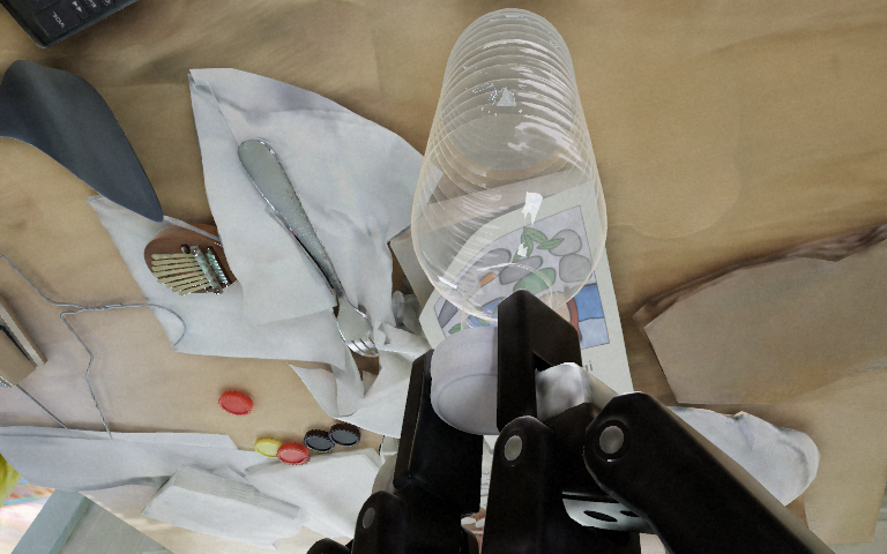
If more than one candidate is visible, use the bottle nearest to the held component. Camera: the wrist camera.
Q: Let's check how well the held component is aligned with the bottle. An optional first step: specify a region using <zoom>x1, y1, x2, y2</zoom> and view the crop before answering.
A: <zoom>370, 230, 620, 480</zoom>
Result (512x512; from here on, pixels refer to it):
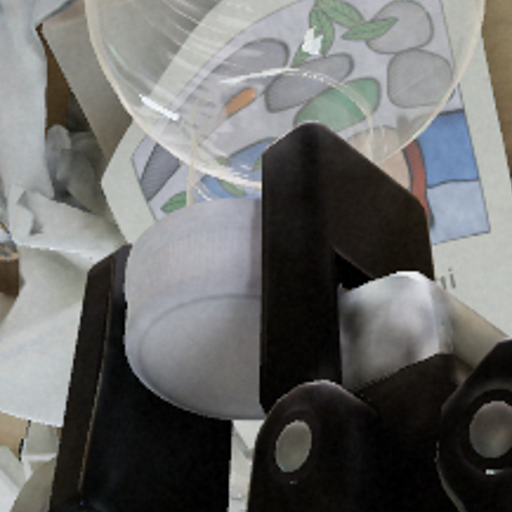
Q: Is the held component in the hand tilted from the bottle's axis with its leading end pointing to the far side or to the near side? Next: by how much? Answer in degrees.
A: 1° to the near side
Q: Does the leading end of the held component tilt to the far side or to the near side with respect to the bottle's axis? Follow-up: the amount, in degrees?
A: 1° to the near side
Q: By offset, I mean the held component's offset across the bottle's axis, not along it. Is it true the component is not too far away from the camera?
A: No
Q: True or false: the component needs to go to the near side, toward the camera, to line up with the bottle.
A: True
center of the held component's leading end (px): [242, 277]
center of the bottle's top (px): [280, 156]
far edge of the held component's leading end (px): [242, 347]
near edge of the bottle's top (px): [283, 74]
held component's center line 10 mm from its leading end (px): [241, 345]
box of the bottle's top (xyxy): [176, 75, 385, 226]
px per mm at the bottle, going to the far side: 5.5
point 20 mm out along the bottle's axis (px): [279, 272]
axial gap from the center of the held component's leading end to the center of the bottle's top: 18.7 mm
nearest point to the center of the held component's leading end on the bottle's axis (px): [279, 264]
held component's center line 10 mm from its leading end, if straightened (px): [240, 344]
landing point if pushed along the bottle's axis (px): [247, 169]
